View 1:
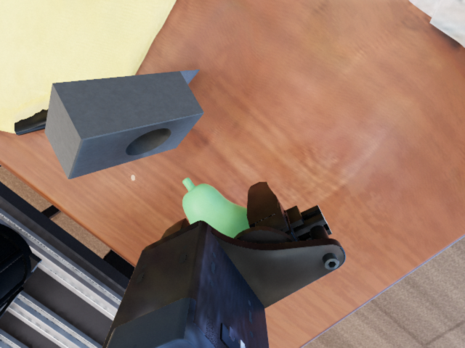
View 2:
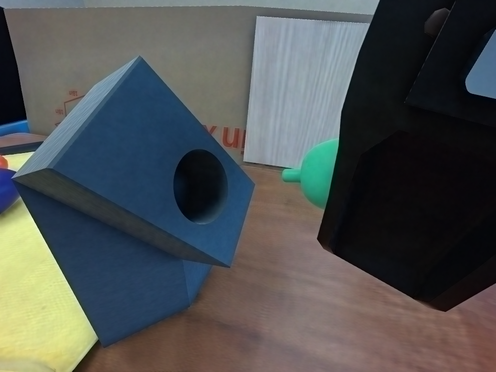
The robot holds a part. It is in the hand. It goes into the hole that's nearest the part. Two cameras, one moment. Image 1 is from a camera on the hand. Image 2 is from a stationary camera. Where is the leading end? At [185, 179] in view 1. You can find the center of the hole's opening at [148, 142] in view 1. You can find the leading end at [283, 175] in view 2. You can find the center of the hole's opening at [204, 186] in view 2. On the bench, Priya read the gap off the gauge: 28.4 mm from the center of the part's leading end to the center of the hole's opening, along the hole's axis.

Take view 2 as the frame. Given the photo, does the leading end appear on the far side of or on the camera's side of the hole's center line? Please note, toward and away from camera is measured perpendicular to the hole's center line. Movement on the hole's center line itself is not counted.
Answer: Far side
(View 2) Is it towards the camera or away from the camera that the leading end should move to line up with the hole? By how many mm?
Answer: Towards, 8 mm
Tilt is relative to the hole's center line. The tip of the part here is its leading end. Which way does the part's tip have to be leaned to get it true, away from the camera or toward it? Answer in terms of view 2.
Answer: Away
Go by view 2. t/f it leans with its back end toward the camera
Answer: false
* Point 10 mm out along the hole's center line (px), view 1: [157, 157]
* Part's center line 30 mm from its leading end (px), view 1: [217, 224]
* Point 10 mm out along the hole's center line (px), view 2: [225, 184]
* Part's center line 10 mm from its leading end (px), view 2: [314, 175]
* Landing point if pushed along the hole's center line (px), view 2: [217, 181]
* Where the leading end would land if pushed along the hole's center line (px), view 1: [160, 135]
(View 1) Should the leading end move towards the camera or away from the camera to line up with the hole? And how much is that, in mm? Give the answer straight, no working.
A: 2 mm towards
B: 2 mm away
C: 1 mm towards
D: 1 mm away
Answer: B
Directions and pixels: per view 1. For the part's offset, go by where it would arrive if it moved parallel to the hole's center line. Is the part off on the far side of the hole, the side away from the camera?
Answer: No
